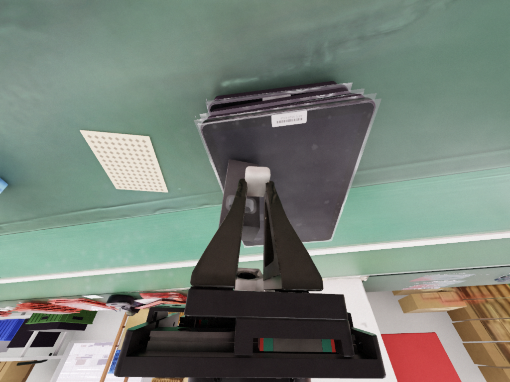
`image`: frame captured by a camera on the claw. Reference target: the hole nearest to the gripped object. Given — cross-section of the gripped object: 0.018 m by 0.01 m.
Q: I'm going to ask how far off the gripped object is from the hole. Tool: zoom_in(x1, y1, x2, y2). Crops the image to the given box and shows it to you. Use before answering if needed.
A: zoom_in(210, 140, 310, 240)
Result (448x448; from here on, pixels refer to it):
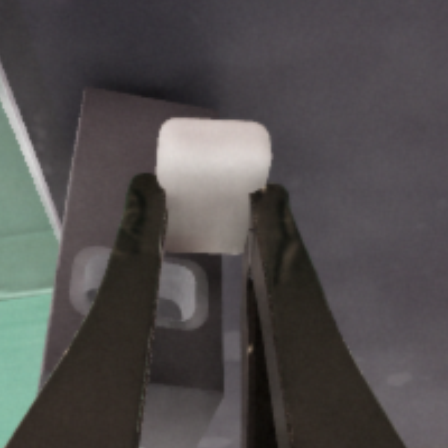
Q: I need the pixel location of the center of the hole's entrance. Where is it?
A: (140, 287)
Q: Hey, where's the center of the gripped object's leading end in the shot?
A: (201, 238)
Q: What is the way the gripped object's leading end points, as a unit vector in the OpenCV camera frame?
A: [-0.10, 0.66, 0.75]
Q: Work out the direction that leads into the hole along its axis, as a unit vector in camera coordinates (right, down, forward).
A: [-0.23, 0.63, 0.74]
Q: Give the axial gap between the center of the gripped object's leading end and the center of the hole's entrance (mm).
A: 16.1 mm
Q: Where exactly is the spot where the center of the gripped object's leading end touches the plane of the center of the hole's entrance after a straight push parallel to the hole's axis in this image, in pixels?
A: (182, 289)
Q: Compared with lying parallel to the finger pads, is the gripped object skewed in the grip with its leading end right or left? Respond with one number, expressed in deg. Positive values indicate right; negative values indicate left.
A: 0
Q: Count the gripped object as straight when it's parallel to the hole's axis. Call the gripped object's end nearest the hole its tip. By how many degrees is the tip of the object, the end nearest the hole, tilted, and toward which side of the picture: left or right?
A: 8° to the right
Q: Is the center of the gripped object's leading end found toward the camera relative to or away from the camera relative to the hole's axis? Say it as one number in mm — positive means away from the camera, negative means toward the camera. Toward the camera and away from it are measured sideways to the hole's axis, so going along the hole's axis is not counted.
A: 2.7
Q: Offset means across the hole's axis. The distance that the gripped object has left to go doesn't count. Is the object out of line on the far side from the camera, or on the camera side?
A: On the far side from the camera, 2.7 mm.
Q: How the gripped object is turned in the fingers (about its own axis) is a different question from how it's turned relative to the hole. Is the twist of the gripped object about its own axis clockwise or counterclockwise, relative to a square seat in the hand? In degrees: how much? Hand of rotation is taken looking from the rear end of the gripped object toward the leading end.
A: counterclockwise, 3 degrees
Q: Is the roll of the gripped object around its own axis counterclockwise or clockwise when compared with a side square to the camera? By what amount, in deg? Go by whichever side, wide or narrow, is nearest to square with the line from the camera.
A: counterclockwise, 8 degrees
